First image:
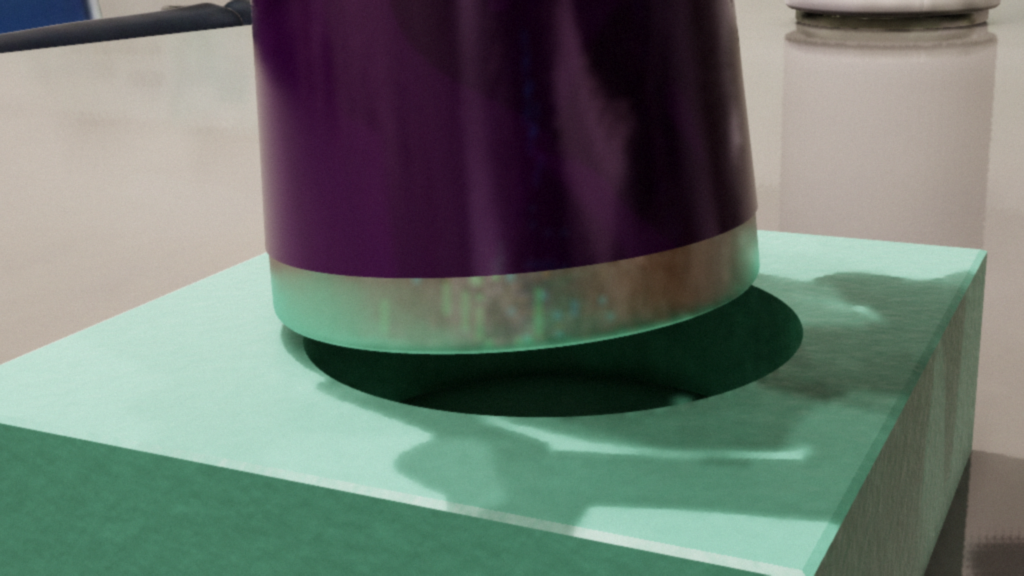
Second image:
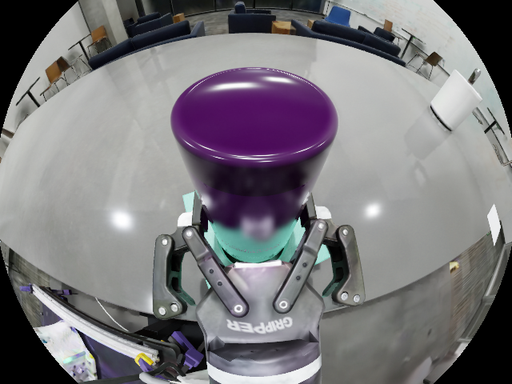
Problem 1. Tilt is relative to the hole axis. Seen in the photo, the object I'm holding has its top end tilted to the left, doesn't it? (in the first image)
Yes

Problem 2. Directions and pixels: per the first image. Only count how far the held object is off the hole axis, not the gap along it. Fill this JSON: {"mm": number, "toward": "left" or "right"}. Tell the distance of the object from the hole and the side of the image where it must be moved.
{"mm": 6, "toward": "right"}

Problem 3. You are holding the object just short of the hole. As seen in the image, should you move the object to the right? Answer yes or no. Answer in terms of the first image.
Yes

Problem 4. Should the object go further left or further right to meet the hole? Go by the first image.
right

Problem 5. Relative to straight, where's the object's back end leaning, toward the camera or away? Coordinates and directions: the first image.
It's leaning away from the camera.

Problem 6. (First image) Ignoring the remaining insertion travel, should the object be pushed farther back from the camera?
No.

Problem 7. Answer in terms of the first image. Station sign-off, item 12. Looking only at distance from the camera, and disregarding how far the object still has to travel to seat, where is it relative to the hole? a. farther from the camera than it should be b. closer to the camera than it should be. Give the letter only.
a
